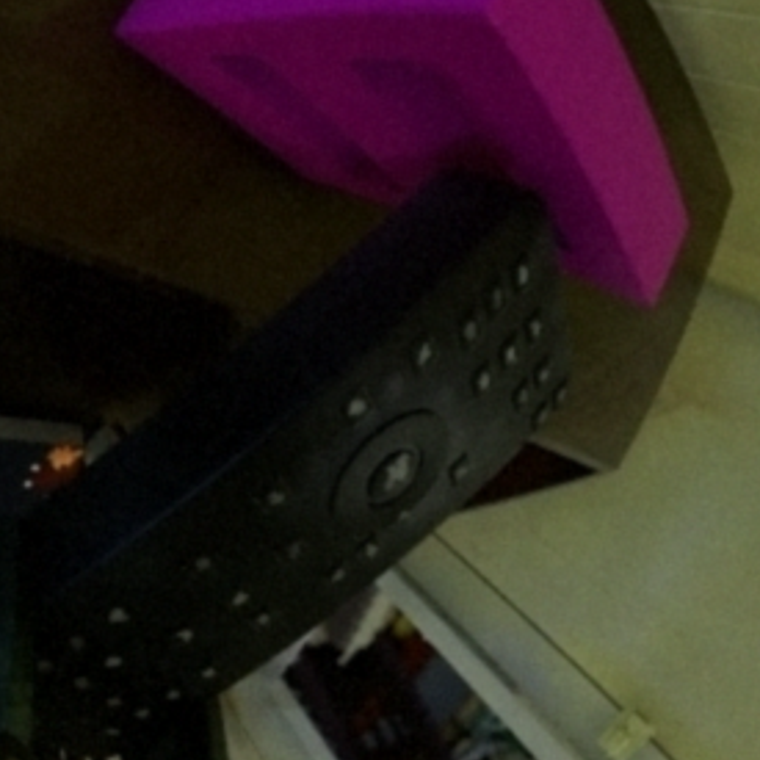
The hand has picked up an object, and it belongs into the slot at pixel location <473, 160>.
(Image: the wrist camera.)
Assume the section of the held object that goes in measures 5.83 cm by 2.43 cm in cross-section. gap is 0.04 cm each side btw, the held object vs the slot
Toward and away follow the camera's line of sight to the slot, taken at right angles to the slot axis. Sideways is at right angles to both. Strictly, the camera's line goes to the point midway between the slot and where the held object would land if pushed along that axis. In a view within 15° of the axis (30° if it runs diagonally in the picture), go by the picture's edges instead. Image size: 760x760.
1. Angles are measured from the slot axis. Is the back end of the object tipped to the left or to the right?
left
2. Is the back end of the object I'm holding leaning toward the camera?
Yes.
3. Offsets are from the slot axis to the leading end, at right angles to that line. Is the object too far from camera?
Yes
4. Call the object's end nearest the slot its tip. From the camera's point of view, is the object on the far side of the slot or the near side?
The far side
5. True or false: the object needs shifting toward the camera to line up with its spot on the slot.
True
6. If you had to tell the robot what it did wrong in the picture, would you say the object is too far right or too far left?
I'd say it's too far right.
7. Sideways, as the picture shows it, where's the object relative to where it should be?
Too far right
